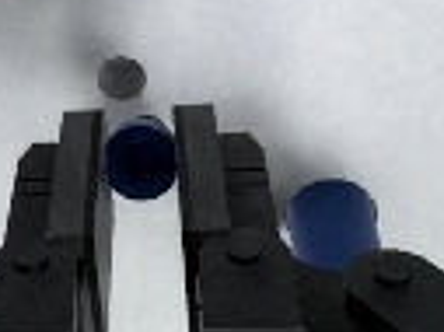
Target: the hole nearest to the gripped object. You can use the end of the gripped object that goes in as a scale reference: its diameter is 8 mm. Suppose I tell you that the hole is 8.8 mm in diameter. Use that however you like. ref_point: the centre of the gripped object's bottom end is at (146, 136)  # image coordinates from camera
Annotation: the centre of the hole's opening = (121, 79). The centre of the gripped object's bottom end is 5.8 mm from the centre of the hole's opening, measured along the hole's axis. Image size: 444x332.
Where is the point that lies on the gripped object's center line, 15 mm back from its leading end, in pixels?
(143, 149)
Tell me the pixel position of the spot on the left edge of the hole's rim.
(96, 78)
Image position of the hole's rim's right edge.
(145, 80)
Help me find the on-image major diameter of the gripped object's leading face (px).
45
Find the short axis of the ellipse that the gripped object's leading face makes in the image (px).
43
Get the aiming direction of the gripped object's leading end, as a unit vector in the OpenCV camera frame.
[0.12, -0.05, 0.99]
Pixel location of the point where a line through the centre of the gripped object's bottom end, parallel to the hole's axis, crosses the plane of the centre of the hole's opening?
(147, 120)
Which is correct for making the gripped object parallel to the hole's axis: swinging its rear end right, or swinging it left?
right
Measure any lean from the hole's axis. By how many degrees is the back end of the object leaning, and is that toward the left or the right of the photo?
2°, toward the left.
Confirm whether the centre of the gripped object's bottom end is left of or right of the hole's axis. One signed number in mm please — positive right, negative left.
5.1
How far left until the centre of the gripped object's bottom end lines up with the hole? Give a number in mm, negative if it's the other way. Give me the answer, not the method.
5.1
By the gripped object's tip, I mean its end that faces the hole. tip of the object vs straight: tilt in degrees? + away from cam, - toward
+23°
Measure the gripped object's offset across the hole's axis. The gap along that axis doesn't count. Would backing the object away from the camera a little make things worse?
Yes
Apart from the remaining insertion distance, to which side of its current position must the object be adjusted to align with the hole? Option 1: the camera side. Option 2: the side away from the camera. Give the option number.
1
